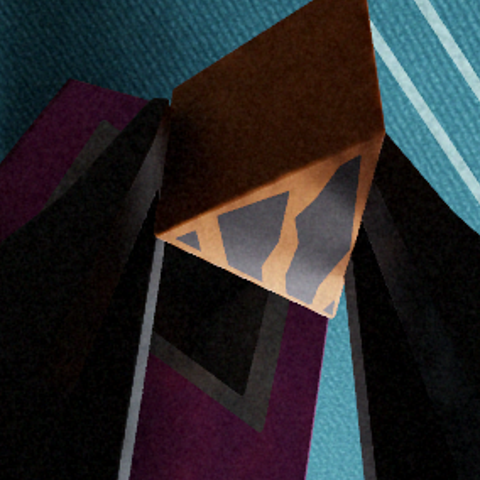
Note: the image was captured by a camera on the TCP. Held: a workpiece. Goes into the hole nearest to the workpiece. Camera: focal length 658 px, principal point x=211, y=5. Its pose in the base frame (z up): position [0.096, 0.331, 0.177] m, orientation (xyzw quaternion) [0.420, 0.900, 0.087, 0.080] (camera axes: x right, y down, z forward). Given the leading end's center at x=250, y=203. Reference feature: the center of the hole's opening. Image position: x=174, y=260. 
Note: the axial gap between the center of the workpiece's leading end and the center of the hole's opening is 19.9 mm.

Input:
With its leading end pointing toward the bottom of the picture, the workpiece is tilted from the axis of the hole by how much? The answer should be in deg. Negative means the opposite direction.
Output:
-10

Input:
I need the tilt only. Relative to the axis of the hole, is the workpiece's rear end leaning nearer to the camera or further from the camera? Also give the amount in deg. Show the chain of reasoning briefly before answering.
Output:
If it were straight, the workpiece would be seen about 49° from end-on
It's seen about 51° from end-on
Its rear end leans 51 - 49 = 2° further from the camera, so its leading end points nearer to the camera
So: further, 2 degrees

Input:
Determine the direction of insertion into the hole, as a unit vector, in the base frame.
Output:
[0.94, 0.00, -0.34]

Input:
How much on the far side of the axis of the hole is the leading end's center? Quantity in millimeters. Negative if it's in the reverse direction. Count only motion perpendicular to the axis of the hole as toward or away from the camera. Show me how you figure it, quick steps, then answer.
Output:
Leading end at x=250, y=203, hole at x=174, y=260
Gap along the axis ≈ 19.9 mm
Pushed straight in, it lands at x=188, y=251
Its miss has a component of 16.5 px further from the camera
Scale that way ≈ 4.02 px/mm
Offset = 16.5 / 4.02 = 4.1 mm
So: 4.1

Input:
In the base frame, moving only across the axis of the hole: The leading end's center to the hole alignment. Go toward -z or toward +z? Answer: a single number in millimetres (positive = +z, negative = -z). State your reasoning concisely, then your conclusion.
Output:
Move toward the bottom of the picture ≈ -0.1 mm, along [0.14, 0.91, 0.39]
Move further from the camera ≈ -4.1 mm, along [-0.31, 0.41, -0.86]
z: -0.1 × 0.39 + -4.1 × -0.86 = 3.5 mm
So: 3.5

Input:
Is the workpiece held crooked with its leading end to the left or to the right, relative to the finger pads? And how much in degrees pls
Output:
left, 45 degrees

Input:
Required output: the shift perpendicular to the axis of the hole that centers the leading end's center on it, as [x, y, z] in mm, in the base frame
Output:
[1.2, -1.8, 3.5]

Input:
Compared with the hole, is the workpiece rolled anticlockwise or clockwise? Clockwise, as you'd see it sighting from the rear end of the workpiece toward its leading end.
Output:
anticlockwise

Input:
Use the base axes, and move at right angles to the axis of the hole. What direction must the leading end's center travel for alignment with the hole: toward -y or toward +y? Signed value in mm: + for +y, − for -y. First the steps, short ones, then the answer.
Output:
Move toward the bottom of the picture ≈ -0.1 mm, along [0.14, 0.91, 0.39]
Move further from the camera ≈ -4.1 mm, along [-0.31, 0.41, -0.86]
y: -0.1 × 0.91 + -4.1 × 0.41 = -1.8 mm
So: -1.8
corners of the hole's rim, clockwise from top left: x=116, y=143, x=275, y=266, x=243, y=398, x=48, y=253
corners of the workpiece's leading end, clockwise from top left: x=171, y=87, x=322, y=180, x=330, y=320, x=150, y=236
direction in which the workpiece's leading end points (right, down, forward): [-0.69, 0.48, 0.55]
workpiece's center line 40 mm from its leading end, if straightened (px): x=417, y=76
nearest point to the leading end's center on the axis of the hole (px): x=237, y=212
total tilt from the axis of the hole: 11 degrees
